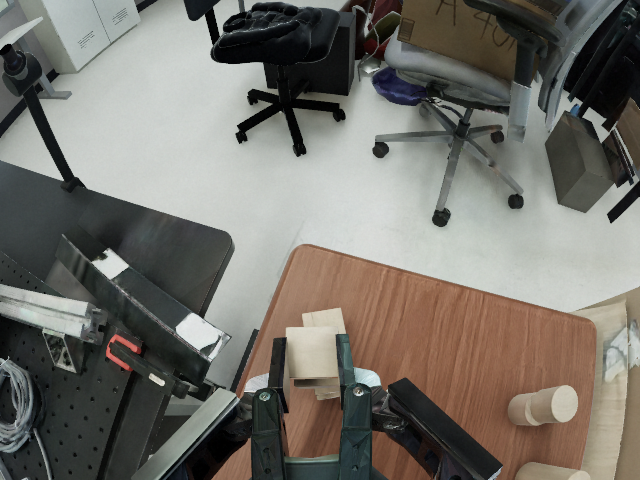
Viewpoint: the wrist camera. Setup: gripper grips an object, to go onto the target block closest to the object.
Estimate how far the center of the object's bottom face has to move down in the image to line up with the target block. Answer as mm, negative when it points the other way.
3.3
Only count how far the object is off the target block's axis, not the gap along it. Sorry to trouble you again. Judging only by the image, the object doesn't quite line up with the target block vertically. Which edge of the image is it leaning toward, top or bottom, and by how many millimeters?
Top, 3.3 mm
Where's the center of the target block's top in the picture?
[317, 361]
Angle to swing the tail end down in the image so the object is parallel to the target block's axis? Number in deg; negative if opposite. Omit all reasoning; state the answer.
-1
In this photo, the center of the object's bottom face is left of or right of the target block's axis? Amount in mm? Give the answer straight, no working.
left, 1.9 mm
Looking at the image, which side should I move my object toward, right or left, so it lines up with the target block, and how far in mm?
Right, 1.9 mm
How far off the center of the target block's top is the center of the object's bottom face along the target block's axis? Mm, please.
Can't tell exactly from nearly end-on: about 3 to 24 mm. A look from the side would settle it.
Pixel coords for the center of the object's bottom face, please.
[313, 354]
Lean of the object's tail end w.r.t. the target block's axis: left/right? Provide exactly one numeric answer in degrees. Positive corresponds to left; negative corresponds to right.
0
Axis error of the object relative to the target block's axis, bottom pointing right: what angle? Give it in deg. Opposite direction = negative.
0
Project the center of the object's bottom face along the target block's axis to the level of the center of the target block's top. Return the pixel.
[314, 356]
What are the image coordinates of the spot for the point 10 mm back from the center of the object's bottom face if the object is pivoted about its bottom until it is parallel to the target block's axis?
[312, 352]
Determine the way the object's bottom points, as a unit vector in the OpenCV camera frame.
[0.03, 0.47, 0.88]
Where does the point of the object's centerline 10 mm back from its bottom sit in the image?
[312, 352]
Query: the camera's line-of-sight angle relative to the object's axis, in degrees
8°
